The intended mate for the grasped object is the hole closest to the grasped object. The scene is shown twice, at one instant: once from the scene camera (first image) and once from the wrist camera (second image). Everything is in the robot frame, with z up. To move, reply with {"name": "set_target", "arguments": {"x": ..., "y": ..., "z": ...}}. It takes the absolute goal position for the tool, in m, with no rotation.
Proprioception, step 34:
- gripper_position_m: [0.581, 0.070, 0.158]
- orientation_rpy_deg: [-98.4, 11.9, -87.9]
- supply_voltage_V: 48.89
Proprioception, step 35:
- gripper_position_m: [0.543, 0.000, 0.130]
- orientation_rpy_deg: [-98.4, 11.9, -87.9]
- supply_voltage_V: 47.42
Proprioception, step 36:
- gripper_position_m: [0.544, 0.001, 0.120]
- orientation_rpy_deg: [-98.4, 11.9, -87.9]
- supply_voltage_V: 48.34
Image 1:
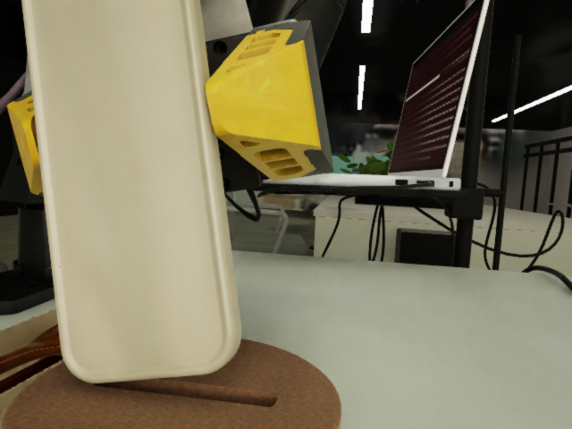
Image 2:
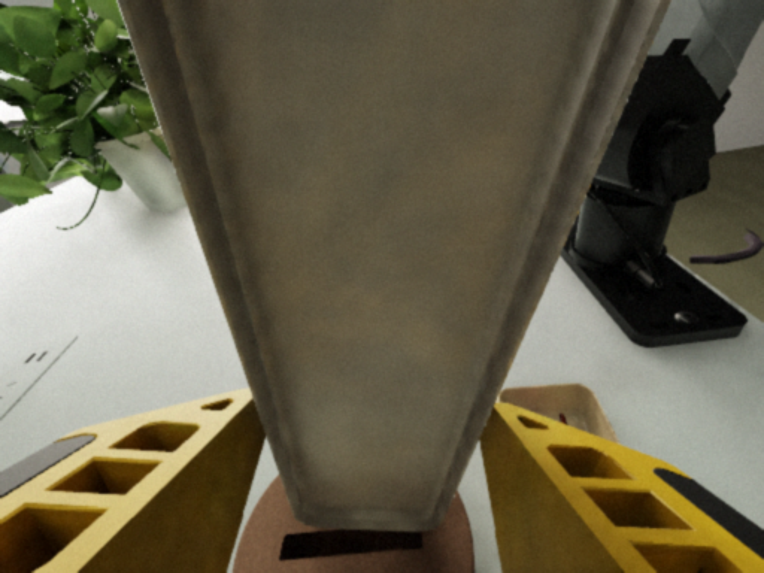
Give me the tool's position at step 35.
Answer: [0.543, 0.000, 0.130]

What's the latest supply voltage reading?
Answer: 48.34 V
